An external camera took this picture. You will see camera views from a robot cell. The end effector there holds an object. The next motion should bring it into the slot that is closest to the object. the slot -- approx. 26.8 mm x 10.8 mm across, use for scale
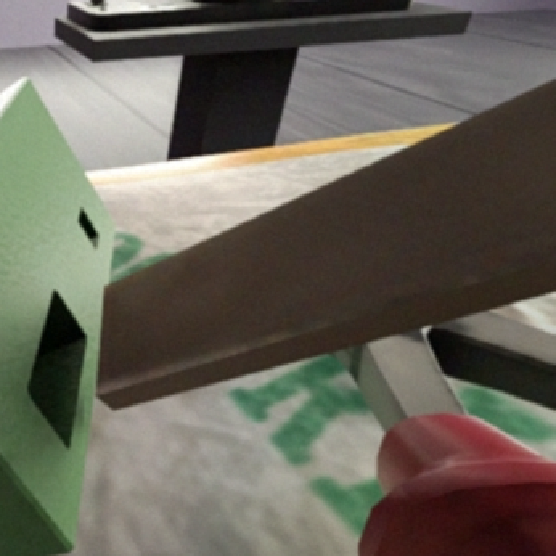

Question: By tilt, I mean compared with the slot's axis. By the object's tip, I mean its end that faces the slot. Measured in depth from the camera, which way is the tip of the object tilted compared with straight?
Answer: Away from the camera
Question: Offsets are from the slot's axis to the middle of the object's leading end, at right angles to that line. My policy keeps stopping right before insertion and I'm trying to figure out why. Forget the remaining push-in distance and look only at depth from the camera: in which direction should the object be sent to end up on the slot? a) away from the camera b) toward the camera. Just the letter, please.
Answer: b
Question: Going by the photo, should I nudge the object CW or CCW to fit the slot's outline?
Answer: Nudge it 15° CW.
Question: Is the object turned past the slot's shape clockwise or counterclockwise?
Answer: counterclockwise
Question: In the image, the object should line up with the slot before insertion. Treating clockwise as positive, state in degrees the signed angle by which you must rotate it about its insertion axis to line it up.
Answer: +15°
